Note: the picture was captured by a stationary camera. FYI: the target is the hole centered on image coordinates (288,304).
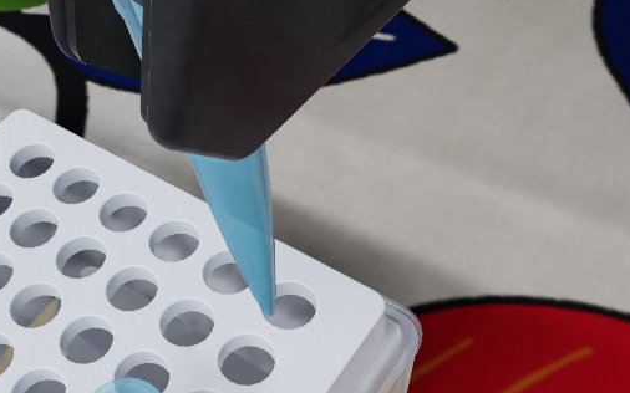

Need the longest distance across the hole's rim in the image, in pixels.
55
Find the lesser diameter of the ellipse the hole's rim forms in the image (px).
47
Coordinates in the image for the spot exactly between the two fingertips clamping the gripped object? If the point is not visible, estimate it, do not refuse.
(151, 108)
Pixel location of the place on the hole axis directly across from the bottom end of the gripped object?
(288, 294)
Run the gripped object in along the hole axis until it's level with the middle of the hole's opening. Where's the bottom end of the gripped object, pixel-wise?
(270, 320)
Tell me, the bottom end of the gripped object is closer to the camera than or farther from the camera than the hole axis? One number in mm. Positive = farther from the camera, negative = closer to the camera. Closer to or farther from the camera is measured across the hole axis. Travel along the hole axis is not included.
-3
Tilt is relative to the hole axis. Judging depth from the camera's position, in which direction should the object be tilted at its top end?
Away from the camera's position
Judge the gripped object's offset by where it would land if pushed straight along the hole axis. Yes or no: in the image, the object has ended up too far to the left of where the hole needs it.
Yes
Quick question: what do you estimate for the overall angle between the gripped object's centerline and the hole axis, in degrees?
12
